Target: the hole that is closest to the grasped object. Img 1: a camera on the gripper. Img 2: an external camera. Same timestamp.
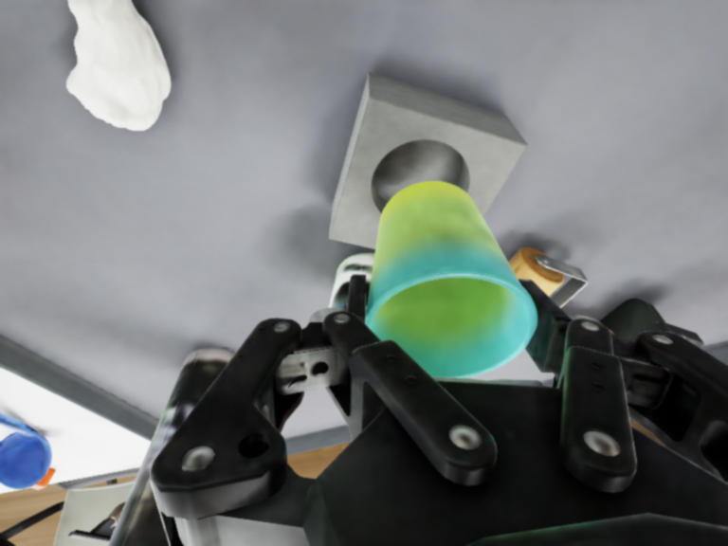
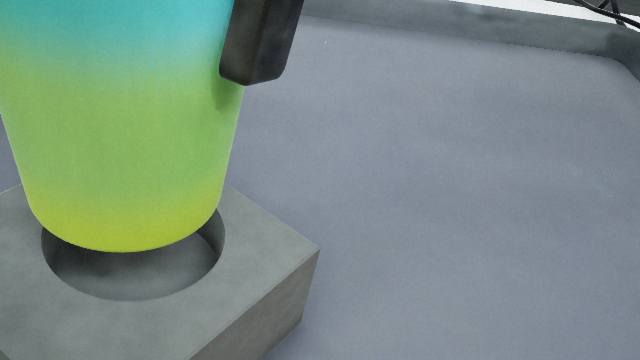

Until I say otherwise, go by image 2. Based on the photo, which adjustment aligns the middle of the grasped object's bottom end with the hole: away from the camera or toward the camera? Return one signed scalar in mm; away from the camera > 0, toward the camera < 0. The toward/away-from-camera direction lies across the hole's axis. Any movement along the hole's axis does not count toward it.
+7.4
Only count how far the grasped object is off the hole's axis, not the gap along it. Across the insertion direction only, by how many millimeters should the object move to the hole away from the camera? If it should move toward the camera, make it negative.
+7.4 mm
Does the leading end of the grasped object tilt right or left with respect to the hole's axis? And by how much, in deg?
right, 0.8°
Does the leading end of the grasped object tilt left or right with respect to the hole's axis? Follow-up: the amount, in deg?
right, 0.8°
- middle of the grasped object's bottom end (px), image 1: (427, 222)
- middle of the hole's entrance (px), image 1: (420, 187)
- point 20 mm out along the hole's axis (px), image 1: (424, 206)
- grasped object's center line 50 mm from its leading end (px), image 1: (439, 288)
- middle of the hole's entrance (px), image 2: (136, 231)
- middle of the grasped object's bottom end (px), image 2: (128, 190)
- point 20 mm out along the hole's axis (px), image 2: (136, 183)
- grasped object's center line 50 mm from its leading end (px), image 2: (123, 26)
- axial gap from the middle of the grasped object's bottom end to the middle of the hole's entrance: 23.9 mm
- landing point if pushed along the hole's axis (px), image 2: (129, 248)
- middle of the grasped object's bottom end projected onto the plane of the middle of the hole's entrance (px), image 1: (422, 198)
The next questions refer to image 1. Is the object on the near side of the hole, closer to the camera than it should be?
No
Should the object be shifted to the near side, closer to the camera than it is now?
Yes
